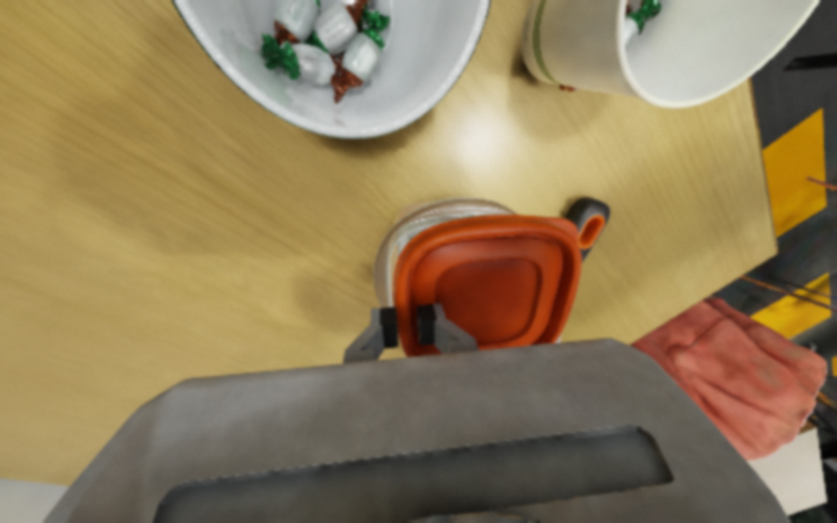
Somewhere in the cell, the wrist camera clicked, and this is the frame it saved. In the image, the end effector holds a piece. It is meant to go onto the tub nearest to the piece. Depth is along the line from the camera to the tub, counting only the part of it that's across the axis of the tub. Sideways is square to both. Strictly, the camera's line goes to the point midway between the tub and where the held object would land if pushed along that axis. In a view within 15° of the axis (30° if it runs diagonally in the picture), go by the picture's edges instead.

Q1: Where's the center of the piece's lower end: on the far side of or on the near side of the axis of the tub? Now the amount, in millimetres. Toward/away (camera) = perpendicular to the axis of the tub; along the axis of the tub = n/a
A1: near side, 5 mm

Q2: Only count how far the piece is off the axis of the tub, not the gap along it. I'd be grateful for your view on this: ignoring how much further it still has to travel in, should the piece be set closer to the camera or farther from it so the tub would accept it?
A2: farther

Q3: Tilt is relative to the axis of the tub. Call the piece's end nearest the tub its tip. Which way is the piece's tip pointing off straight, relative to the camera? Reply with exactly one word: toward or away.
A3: away

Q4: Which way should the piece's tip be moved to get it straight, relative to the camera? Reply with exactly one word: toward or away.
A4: toward
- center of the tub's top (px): (460, 287)
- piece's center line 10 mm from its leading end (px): (490, 306)
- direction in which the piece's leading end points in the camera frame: [-0.11, -0.48, 0.87]
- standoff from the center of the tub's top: 26 mm
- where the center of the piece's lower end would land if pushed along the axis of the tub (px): (472, 274)
